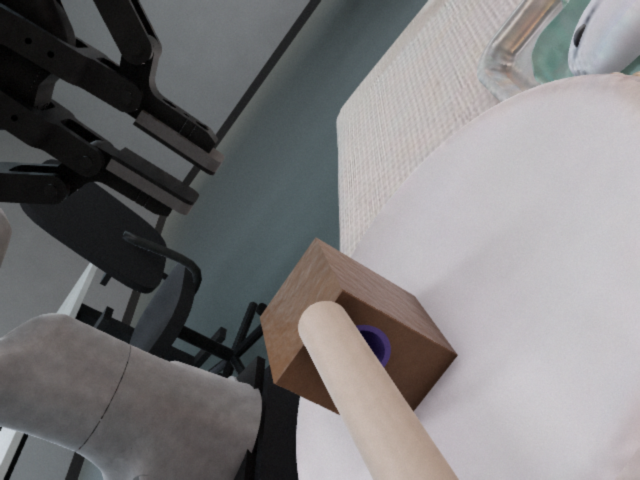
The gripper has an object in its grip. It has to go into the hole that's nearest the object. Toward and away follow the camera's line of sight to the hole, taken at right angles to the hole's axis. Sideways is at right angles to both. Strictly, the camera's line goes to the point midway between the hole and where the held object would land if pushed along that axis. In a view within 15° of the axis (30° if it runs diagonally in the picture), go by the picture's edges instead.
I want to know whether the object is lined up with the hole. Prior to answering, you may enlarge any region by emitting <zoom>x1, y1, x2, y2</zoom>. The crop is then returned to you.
<zoom>190, 160, 440, 410</zoom>
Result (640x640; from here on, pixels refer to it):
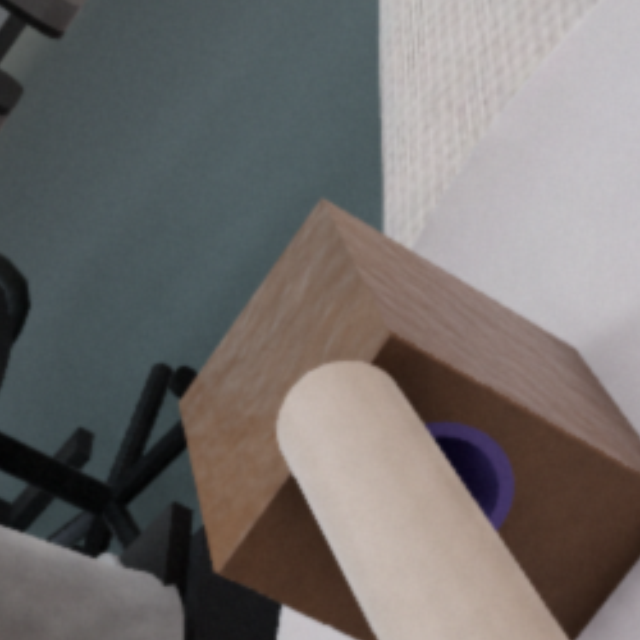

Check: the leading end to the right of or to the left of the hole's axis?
Left

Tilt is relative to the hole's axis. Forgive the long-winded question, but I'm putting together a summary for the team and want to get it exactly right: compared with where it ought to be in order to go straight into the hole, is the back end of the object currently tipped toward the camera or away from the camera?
Away

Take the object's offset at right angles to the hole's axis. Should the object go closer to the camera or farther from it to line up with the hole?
Farther

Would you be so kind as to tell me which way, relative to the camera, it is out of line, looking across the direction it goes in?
Toward the camera

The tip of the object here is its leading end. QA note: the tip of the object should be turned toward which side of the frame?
Right
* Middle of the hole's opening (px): (433, 496)
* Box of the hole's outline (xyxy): [367, 436, 498, 553]
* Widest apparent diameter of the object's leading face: 127 px
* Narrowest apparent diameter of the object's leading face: 105 px
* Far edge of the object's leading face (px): (356, 459)
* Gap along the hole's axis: 3 mm
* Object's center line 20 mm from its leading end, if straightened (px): (369, 498)
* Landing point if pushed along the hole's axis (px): (331, 400)
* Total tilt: 6°
